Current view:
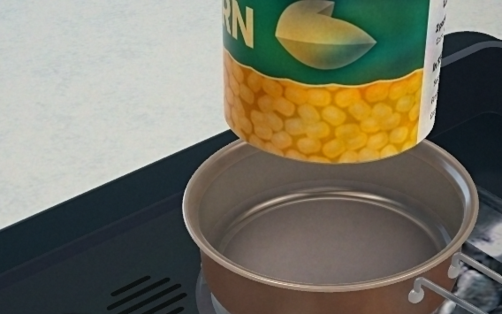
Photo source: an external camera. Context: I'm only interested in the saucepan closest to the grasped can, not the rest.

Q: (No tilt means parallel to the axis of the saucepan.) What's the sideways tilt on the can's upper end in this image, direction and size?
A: Right, 3°
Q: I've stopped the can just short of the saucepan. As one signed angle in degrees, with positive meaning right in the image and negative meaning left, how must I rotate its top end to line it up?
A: -3°
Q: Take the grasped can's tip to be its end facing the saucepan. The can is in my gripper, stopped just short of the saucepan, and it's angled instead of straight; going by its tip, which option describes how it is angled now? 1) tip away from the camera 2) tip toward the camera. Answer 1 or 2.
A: 2
